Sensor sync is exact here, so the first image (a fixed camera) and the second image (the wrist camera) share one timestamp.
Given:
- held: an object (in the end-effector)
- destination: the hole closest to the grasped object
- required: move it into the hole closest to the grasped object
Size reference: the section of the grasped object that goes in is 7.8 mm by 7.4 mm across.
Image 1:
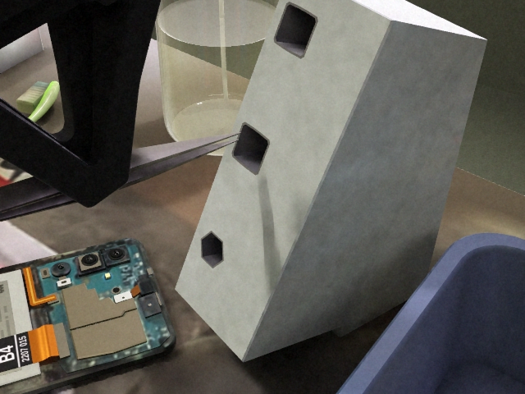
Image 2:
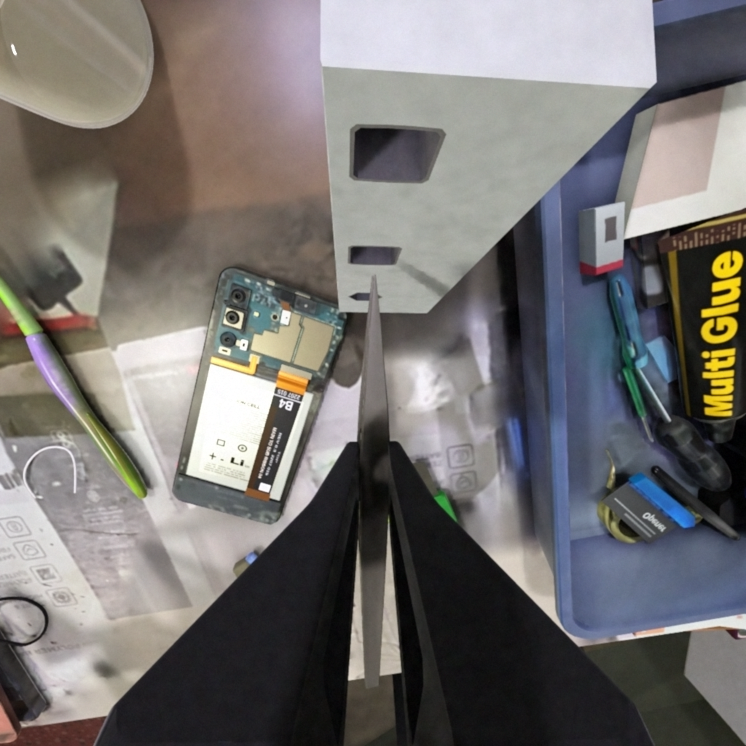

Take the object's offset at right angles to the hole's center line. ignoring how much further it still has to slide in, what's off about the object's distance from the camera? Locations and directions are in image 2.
it's too close
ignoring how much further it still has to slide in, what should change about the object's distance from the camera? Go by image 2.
make it farther
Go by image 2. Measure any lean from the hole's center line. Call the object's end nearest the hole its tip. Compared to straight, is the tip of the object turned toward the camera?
Yes
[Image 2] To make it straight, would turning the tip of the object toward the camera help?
No
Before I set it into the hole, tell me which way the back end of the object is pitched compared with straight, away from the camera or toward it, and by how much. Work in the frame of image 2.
Away from the camera by 13°
